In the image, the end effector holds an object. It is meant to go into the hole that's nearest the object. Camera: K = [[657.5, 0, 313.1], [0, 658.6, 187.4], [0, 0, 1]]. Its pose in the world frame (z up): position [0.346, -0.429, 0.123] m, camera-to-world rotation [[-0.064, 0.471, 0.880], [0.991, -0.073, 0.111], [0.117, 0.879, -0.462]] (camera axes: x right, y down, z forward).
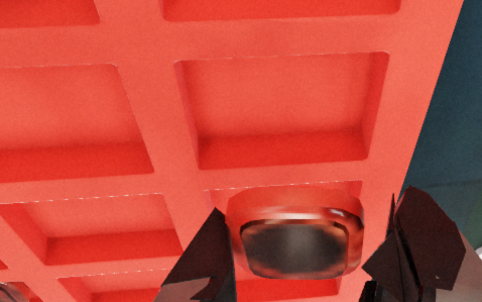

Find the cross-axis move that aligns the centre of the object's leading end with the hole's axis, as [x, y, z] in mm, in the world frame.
[-0.8, -0.4, 0.0]
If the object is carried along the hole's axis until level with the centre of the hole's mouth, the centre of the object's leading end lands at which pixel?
(285, 119)
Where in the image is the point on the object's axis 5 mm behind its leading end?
(296, 237)
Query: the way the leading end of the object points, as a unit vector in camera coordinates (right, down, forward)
[0.02, -0.86, 0.51]
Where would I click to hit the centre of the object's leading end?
(296, 219)
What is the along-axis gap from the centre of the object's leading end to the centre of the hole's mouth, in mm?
30.0
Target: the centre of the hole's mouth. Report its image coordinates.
(283, 118)
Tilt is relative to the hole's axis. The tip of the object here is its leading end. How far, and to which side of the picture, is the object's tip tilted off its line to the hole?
8° to the right
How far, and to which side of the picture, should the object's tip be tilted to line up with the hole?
8° to the left
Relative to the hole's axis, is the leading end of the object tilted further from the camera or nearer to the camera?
further
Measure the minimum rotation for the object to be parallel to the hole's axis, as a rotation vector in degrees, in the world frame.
[-8, 2, 0]
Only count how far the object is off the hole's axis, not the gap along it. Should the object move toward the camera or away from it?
toward
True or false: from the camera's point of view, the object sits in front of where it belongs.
False
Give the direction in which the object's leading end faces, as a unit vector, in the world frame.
[0.04, 0.14, -0.99]
